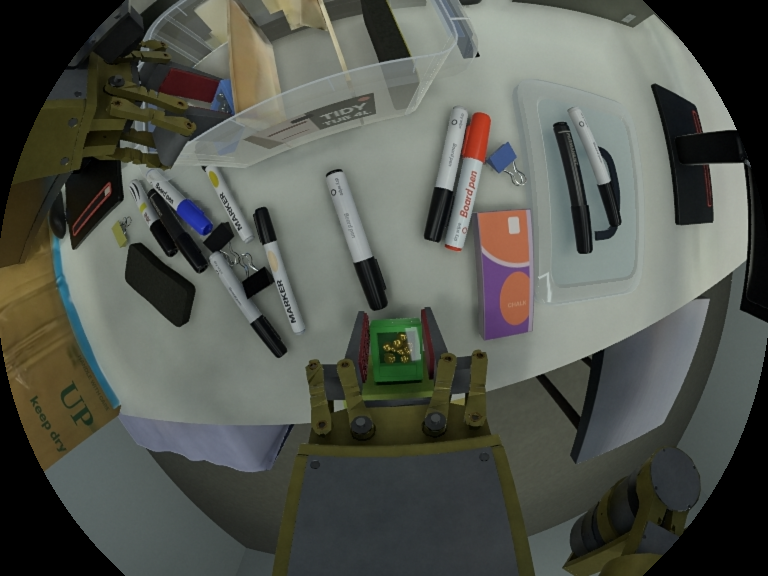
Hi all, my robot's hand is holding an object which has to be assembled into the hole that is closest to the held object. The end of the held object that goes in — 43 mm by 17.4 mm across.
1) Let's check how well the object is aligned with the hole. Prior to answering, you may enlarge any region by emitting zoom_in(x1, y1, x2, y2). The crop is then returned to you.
zoom_in(360, 300, 460, 400)
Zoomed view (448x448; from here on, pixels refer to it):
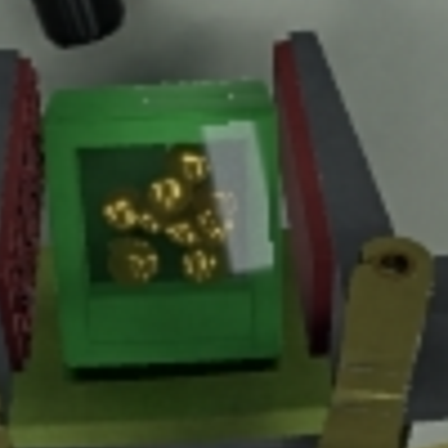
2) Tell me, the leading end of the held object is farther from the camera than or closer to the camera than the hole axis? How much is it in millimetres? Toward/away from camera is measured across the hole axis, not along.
Farther, 2 mm
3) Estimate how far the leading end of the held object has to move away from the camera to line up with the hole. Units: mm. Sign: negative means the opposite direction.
-2
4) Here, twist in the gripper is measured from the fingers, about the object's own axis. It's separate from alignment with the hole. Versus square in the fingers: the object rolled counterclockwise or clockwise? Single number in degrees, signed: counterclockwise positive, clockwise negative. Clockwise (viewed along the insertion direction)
-1
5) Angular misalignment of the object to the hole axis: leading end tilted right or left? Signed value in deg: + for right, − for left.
-1
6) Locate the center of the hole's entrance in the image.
[174, 351]
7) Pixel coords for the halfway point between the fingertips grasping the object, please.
[157, 97]
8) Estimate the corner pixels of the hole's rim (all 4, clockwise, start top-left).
[67, 333], [278, 319], [288, 369], [62, 384]
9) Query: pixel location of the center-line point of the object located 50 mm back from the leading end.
[159, 117]
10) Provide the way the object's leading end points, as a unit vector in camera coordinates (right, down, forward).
[0.07, 0.96, 0.26]
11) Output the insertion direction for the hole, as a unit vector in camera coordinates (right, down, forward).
[0.09, 0.96, 0.25]
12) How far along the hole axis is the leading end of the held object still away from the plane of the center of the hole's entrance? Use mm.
1 mm
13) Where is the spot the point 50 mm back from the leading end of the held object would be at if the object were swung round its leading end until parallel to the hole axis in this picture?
[155, 117]
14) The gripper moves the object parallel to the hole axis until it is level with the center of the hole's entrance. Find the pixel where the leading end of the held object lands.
[172, 345]
